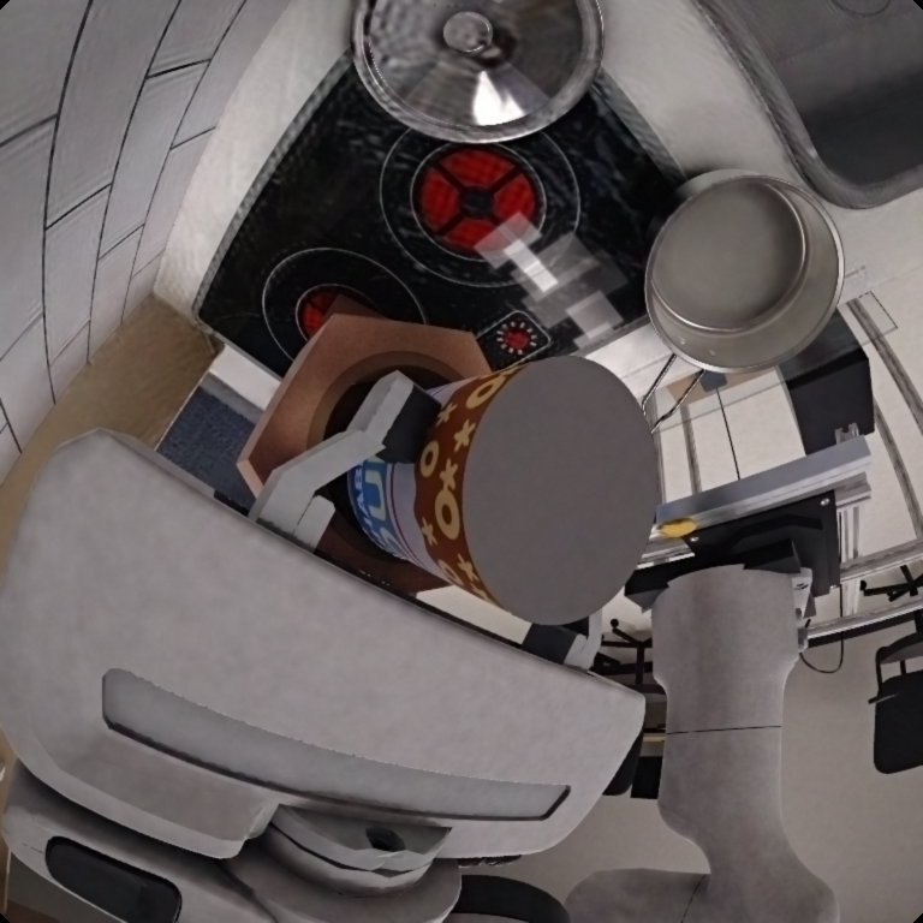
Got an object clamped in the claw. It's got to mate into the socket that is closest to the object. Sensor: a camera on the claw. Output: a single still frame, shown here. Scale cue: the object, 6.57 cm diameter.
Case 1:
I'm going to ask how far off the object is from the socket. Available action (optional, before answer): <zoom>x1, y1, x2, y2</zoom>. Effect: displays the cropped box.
<zoom>260, 260, 680, 680</zoom>
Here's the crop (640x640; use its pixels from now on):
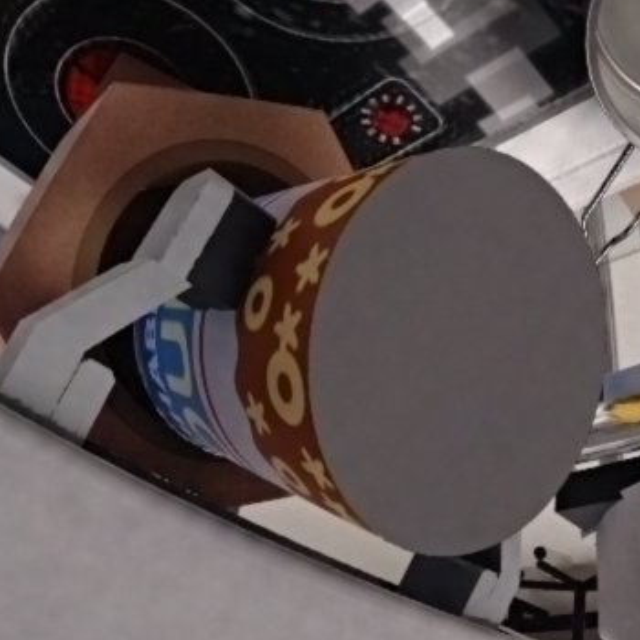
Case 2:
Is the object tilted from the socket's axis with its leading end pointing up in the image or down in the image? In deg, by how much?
3° up
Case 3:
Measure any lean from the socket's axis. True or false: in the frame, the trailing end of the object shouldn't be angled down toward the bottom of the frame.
True
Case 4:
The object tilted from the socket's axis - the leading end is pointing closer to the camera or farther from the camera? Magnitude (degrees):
3° farther
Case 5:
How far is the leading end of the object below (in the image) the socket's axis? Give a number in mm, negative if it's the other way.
8
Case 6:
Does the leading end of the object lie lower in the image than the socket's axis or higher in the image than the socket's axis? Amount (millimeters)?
8 mm lower
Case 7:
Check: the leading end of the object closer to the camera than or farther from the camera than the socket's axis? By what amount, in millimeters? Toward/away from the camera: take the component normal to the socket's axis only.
6 mm farther
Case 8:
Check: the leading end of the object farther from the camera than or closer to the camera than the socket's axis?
farther
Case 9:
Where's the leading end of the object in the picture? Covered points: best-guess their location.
(259, 330)
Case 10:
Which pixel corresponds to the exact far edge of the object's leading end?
(366, 324)
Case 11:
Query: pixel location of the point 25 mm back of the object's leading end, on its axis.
(309, 335)
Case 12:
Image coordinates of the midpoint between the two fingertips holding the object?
(389, 310)
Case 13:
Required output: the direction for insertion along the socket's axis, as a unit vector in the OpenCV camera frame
[-0.55, 0.03, 0.83]
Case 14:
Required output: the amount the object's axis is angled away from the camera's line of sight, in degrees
26
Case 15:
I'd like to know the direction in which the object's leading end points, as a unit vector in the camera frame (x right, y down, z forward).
[-0.50, -0.02, 0.87]
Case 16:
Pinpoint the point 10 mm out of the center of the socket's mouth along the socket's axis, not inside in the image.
(250, 297)
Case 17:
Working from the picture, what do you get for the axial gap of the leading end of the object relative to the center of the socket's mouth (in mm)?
3
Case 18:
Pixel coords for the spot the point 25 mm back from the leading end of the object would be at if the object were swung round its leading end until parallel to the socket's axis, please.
(315, 330)
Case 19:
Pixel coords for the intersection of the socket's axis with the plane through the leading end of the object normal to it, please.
(236, 298)
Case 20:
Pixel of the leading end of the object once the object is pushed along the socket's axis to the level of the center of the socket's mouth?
(254, 330)
